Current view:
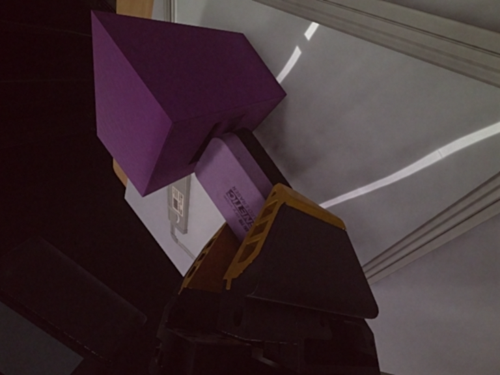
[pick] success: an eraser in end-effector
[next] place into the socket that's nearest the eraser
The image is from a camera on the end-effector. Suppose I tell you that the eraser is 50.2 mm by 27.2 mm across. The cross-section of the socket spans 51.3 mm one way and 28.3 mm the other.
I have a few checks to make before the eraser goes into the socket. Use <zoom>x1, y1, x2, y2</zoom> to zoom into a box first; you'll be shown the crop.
<zoom>140, 90, 300, 250</zoom>
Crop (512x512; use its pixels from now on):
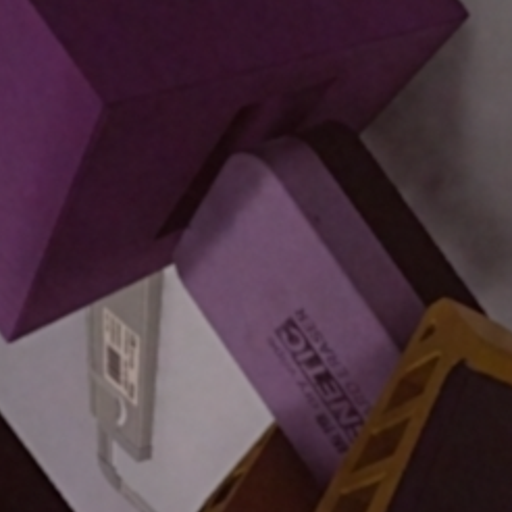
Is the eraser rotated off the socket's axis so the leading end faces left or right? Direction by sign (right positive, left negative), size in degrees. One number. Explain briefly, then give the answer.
Leading end at (242, 184)
50 mm back along its center line: (369, 363)
If it were straight, that would be at (371, 361)
The difference has a component of 2.1 px left
At about 4.43 px/mm, that's 2.1 / 4.43 = 0.5 mm
Its back end leans asin(0.5 / 50) = 1° that way, so its leading end points right
Answer: 1
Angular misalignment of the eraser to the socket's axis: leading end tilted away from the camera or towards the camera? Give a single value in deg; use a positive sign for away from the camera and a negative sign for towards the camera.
4
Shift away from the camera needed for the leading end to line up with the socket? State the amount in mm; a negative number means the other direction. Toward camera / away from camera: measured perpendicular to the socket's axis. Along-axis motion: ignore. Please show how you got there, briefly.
Leading end at (242, 184), socket at (238, 165)
Gap along the axis ≈ 3.3 mm
Pushed straight in, it lands at (234, 172)
Its miss has a component of 3.2 px away from the camera
Scale that way ≈ 1.28 px/mm
Offset = 3.2 / 1.28 = 2.5 mm
Answer: -2.5
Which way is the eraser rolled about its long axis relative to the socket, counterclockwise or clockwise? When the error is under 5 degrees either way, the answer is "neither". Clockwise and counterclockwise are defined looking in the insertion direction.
neither
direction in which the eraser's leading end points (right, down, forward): [-0.58, -0.81, 0.06]
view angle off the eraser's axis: 72 degrees
